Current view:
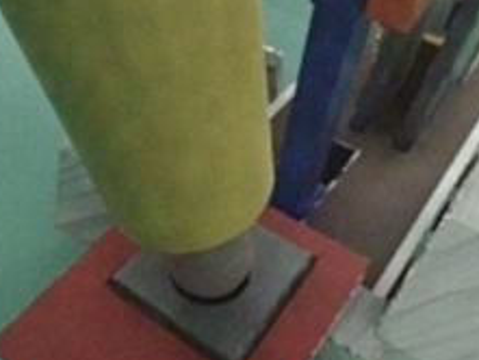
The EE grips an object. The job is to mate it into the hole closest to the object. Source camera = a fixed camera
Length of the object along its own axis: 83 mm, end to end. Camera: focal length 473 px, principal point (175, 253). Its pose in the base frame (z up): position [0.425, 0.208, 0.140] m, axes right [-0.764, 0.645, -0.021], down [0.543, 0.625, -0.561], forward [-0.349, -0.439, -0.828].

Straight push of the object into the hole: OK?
Not yet. Tilt the object's back end 11° to the right, pivoting on its bottom. Move the object 1.8 mm away from the viewer. Then slide it straight in.
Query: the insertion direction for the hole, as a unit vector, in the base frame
[0.00, 0.00, -1.00]
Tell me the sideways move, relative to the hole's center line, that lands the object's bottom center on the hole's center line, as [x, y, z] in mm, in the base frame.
[-1.0, -1.6, 0.0]
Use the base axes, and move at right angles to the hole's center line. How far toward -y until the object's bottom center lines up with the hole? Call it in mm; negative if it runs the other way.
+1.6
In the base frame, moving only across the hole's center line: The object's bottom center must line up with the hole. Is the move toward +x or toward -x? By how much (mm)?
-x, 1.0 mm
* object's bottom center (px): (212, 266)
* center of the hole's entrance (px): (209, 268)
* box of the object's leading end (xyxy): [175, 235, 250, 300]
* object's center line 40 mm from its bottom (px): (151, 59)
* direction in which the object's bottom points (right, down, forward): [0.22, 0.54, 0.81]
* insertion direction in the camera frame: [0.02, 0.56, 0.83]
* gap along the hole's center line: 3.7 mm
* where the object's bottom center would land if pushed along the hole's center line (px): (211, 277)
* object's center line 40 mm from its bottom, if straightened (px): (230, 48)
